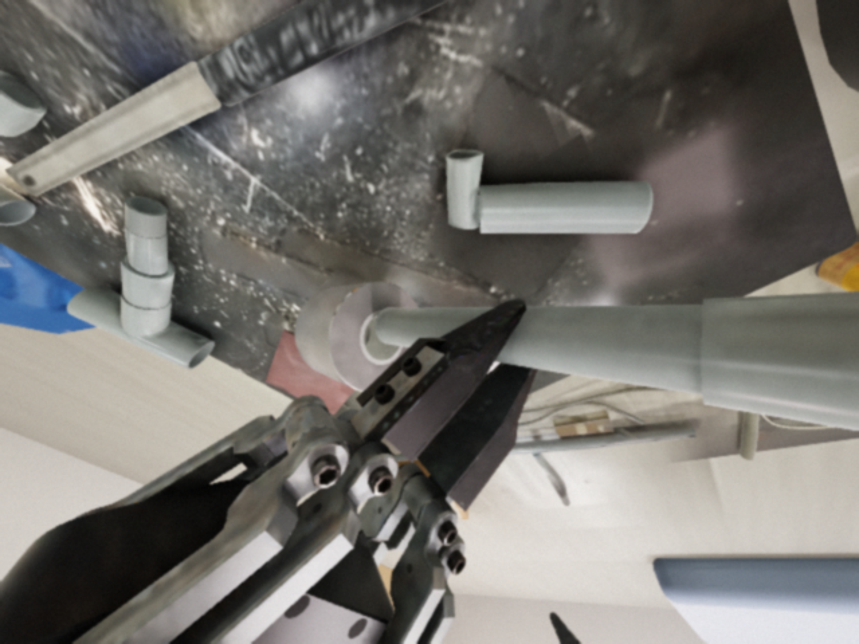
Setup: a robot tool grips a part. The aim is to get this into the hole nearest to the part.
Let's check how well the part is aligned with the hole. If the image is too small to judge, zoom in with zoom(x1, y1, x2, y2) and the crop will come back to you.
zoom(330, 250, 480, 400)
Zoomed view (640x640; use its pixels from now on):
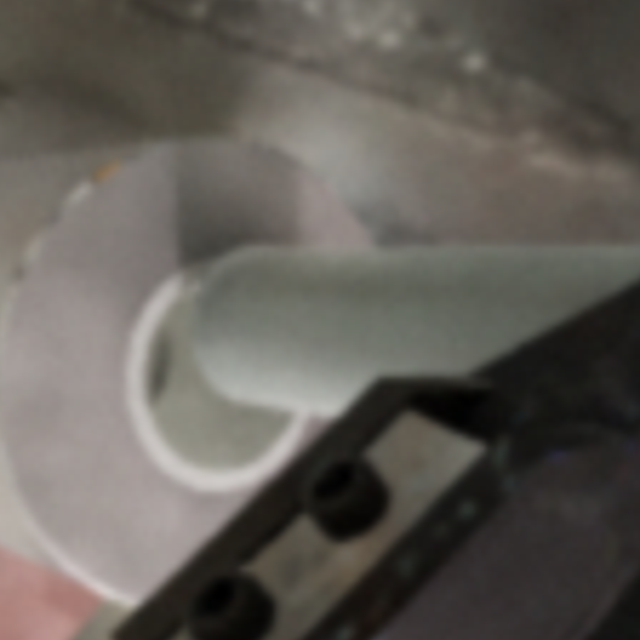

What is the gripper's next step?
Shift the part 7.3 mm down in the image. Then guide it straight in.
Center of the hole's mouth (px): (227, 375)
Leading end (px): (249, 324)
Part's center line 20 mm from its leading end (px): (339, 331)
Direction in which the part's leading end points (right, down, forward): [-0.68, -0.03, 0.74]
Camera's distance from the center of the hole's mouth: 15.9 cm
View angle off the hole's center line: 34 degrees
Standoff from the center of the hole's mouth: 2.2 mm
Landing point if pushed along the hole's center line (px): (240, 324)
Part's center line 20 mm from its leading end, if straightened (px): (340, 333)
